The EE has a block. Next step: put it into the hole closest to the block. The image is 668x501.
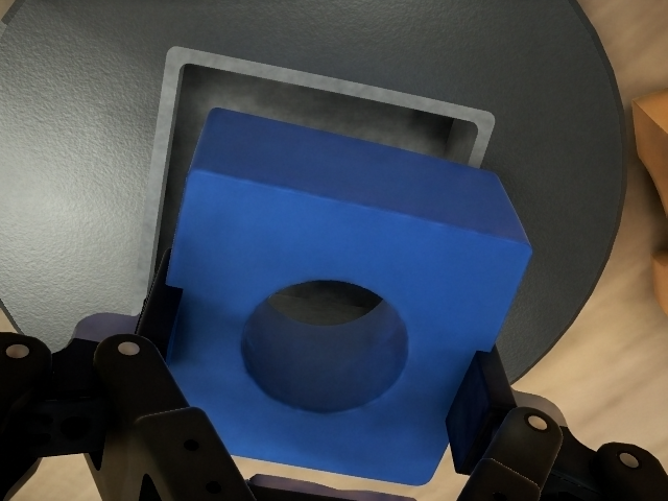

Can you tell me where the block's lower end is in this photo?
[323, 265]
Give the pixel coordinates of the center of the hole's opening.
[303, 226]
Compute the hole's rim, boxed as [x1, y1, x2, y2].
[142, 60, 483, 356]
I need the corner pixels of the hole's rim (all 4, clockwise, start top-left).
[179, 60], [483, 122], [400, 356], [142, 318]
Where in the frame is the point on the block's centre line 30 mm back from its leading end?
[324, 330]
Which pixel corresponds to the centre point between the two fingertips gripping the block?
[319, 296]
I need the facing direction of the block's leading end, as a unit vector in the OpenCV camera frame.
[-0.01, -0.50, 0.87]
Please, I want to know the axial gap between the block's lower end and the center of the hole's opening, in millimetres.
4.6 mm
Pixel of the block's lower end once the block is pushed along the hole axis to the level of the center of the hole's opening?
[322, 256]
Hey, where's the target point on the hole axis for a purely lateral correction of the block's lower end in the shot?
[303, 234]
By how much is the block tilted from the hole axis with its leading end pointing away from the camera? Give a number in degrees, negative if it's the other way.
+2
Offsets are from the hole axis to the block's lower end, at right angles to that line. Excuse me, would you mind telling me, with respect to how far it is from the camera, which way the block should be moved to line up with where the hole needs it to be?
Nearer the camera
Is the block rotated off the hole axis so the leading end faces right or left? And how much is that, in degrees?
right, 3°
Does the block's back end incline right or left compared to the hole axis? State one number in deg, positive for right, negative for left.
-3
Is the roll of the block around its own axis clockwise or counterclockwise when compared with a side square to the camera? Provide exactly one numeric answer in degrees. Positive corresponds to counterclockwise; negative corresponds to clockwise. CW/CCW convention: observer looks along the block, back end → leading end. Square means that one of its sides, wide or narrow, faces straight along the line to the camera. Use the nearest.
-14
